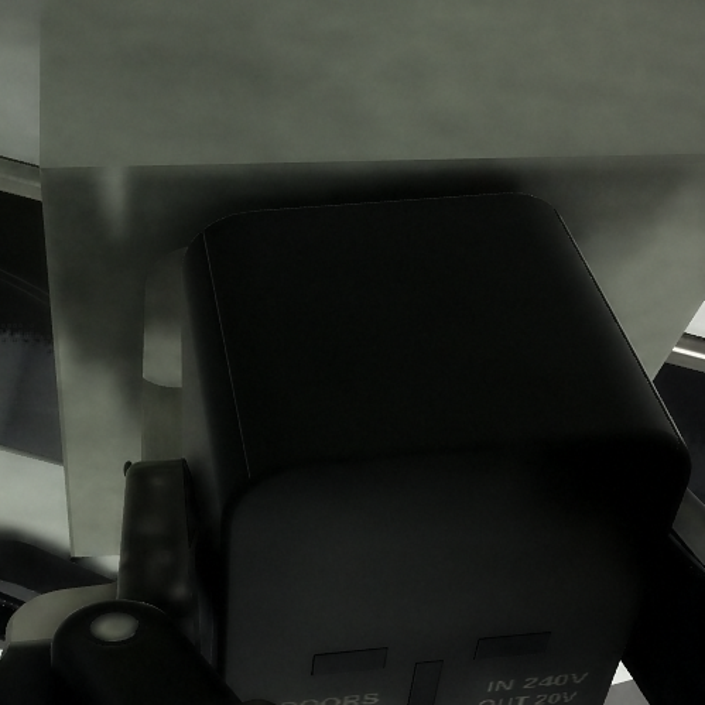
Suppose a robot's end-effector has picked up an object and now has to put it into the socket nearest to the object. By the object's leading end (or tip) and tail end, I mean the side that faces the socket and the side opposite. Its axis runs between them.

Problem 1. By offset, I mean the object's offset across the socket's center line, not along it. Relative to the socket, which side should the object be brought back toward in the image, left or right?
Left
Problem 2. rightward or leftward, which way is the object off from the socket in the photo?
rightward
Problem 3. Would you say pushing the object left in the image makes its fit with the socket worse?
No
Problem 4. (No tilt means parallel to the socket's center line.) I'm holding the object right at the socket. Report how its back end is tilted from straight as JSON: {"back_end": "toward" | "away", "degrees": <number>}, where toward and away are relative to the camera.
{"back_end": "toward", "degrees": 14}
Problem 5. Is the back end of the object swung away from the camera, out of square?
No
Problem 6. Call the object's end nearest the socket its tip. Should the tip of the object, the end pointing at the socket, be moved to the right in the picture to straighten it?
Yes
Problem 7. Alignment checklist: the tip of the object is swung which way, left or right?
left
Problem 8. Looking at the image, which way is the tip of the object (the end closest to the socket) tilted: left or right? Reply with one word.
left
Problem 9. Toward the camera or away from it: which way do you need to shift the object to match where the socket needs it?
Away
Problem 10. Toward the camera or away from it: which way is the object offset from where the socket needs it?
Toward
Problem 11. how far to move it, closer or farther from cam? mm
farther, 13.8 mm
